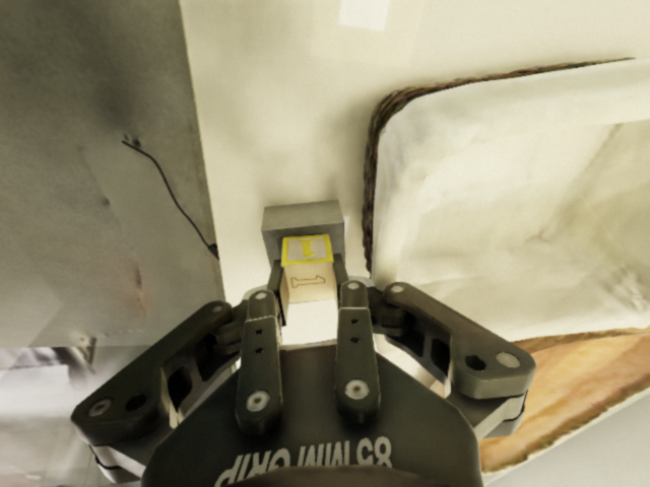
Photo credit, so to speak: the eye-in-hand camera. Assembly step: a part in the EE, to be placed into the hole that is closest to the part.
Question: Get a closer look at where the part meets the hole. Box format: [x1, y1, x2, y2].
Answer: [220, 200, 330, 310]
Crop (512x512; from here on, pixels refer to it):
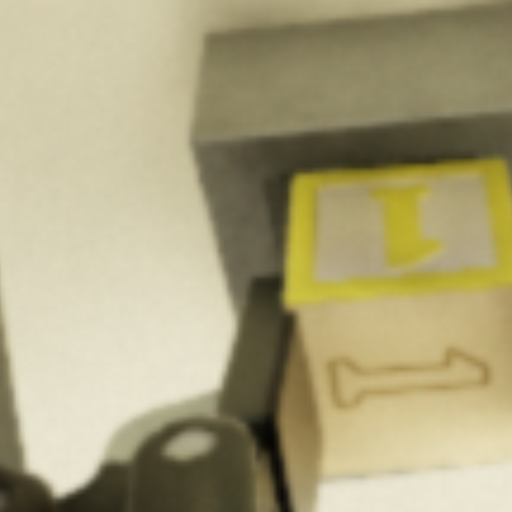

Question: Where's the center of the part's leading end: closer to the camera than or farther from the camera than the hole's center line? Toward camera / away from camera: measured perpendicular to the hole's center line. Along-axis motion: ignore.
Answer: Closer

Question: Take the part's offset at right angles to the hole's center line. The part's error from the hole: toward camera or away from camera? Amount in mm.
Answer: Toward camera, 2 mm.

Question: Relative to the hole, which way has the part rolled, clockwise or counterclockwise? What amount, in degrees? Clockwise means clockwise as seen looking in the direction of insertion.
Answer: 1.5 degrees clockwise

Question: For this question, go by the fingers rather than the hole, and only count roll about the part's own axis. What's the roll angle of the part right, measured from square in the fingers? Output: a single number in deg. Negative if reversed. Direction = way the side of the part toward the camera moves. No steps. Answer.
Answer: +1.3

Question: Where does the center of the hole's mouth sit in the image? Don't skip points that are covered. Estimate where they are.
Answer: (383, 249)

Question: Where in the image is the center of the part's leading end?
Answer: (407, 250)

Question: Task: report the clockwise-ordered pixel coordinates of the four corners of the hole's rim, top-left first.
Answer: (260, 176), (480, 153), (493, 314), (295, 336)

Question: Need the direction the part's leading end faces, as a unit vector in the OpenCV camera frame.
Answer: [-0.08, -0.55, 0.83]

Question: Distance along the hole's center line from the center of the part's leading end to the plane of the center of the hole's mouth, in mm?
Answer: 3 mm

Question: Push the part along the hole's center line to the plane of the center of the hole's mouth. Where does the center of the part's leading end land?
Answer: (406, 238)

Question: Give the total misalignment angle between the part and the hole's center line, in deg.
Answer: 4.4
